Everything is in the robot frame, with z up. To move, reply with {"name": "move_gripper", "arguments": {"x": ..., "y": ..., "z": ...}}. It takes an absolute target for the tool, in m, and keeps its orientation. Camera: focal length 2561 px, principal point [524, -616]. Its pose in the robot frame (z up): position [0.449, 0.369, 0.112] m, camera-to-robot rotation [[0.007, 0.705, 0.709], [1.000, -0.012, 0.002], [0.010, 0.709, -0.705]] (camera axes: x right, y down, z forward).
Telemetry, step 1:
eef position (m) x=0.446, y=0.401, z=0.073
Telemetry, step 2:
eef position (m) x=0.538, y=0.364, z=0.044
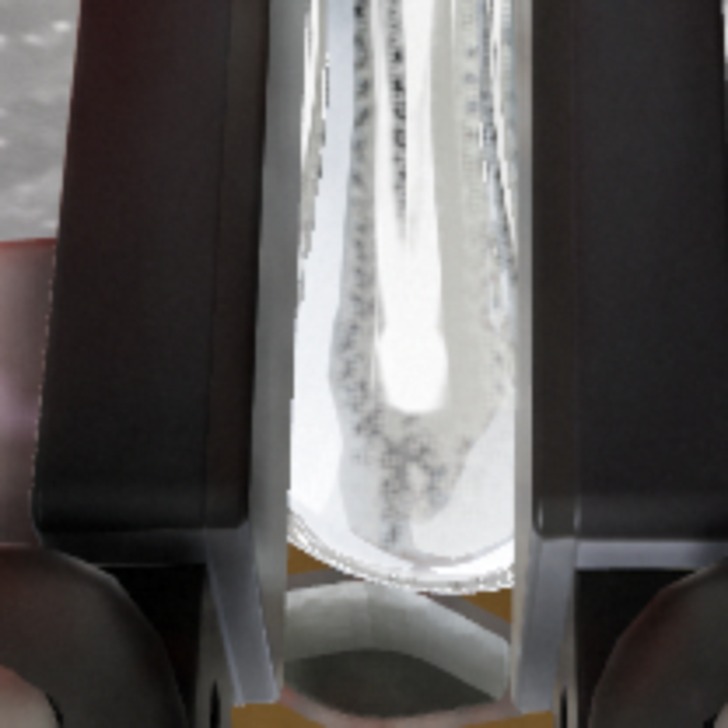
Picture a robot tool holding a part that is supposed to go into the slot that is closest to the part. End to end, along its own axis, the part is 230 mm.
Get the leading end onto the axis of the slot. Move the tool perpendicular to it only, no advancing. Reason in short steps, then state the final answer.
Now at x=0.538, y=0.364, z=0.044
Move by x=0.000, y=-0.004, z=-0.005
x: 0.538 + 0.000 = 0.538
y: 0.364 - 0.004 = 0.360
z: 0.044 - 0.005 = 0.039
Final answer: {"name": "move_gripper", "arguments": {"x": 0.538, "y": 0.360, "z": 0.039}}
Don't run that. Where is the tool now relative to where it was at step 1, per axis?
x=0.092, y=-0.037, z=-0.029
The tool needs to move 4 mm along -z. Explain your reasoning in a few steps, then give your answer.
Now at x=0.538, y=0.364, z=0.044
Move by x=0.000, y=0.000, z=-0.004
x: 0.538 + 0.000 = 0.538
y: 0.364 + 0.000 = 0.364
z: 0.044 - 0.004 = 0.040
Final answer: {"name": "move_gripper", "arguments": {"x": 0.538, "y": 0.364, "z": 0.040}}
